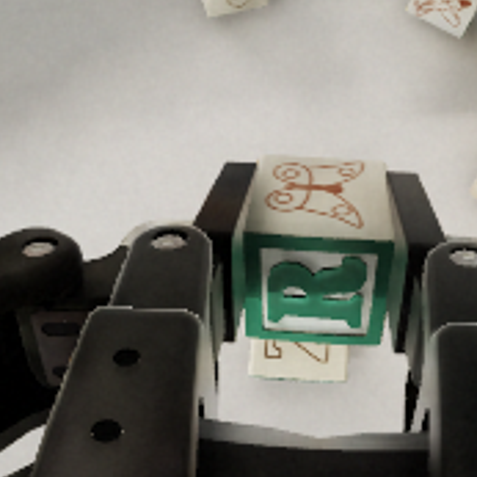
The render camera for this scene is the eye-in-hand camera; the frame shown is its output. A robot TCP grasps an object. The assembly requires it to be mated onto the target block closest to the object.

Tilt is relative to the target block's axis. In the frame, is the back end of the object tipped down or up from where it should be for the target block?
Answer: up

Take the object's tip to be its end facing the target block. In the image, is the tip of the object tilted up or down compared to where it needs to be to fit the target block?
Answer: down

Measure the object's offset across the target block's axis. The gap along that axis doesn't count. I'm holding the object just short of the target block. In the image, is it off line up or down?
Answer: up

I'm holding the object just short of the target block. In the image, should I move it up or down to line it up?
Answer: down

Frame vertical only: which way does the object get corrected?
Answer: Toward the bottom
